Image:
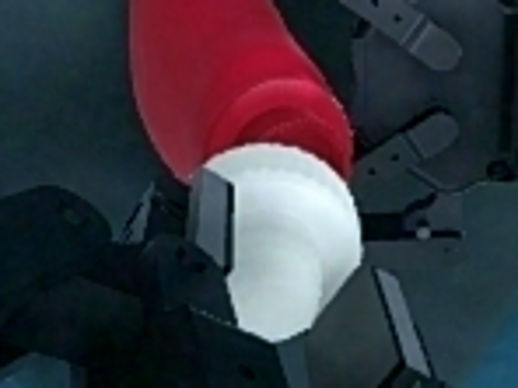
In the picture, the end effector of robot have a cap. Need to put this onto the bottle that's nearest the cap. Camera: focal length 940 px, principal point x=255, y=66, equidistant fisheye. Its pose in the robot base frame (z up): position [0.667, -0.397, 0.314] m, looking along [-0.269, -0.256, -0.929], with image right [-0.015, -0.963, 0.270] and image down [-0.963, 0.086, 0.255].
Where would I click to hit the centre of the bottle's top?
x=296, y=176
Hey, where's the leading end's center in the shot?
x=264, y=229
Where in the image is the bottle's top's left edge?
x=238, y=182
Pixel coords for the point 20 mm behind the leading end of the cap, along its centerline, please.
x=266, y=276
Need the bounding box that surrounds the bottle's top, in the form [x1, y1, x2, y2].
[239, 119, 351, 230]
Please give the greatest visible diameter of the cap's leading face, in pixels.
186
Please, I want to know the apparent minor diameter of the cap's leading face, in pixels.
165
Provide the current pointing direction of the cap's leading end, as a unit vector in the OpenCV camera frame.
[-0.01, -0.28, 0.96]
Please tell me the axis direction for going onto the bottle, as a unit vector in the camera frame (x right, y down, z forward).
[-0.27, -0.26, 0.93]
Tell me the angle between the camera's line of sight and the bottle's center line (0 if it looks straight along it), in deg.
28
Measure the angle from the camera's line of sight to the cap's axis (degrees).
26
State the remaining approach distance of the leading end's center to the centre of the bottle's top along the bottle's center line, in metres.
0.0410 m
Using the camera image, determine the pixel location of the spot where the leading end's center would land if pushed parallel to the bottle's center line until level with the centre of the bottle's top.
x=218, y=161
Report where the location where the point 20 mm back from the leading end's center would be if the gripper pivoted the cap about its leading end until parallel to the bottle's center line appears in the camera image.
x=293, y=273
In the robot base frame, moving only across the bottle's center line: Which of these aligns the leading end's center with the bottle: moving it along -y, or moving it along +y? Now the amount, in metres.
0.0202 m -y
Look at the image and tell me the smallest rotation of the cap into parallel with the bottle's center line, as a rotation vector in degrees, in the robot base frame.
[15, 1, 0]
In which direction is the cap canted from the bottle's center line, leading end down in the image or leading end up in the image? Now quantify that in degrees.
1° up
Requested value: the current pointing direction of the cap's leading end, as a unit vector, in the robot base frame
[0.02, -0.26, -0.97]
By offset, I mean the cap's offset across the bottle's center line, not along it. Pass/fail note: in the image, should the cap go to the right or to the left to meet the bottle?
To the right
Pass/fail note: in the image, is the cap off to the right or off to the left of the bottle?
Off to the left
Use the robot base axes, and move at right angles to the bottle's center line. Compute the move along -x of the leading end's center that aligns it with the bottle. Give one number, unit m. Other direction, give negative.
0.0065
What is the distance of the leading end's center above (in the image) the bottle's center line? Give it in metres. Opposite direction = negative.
0.0062
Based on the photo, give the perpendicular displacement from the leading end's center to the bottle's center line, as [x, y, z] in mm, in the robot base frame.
[-6.5, -20.2, 0.0]
